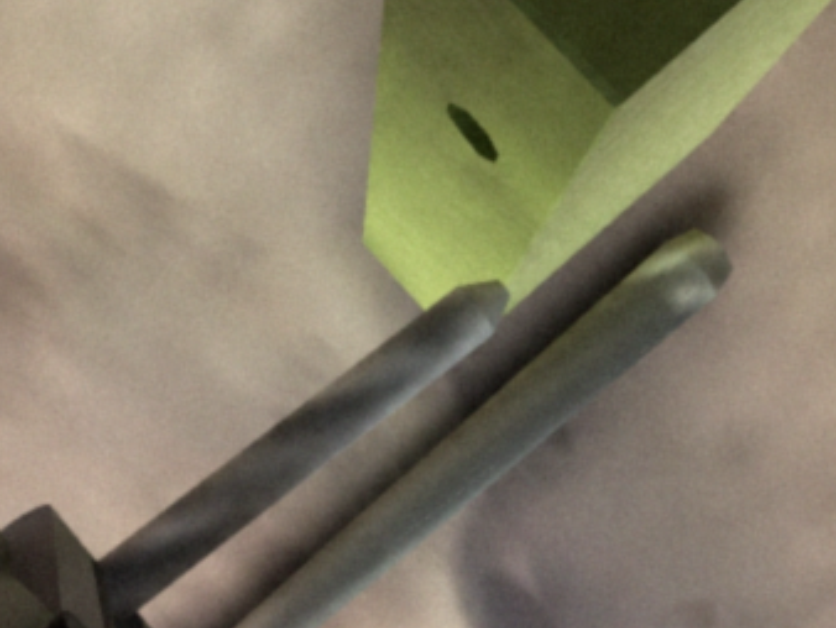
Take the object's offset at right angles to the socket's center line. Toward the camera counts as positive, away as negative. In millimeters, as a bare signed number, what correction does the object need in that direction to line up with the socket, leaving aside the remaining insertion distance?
5.8
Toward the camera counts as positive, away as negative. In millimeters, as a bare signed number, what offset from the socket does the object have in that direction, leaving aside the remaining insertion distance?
-5.8
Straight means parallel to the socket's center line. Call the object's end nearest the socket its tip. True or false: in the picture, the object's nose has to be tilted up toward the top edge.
True
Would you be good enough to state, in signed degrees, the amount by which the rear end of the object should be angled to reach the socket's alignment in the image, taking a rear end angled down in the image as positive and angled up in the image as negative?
+4°
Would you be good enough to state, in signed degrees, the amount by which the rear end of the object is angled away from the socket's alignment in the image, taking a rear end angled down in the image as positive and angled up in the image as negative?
-4°
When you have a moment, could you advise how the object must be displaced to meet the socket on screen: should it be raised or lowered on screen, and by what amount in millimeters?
Raised, 11.2 mm
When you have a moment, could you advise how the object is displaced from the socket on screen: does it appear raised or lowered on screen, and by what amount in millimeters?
Lowered, 11.2 mm
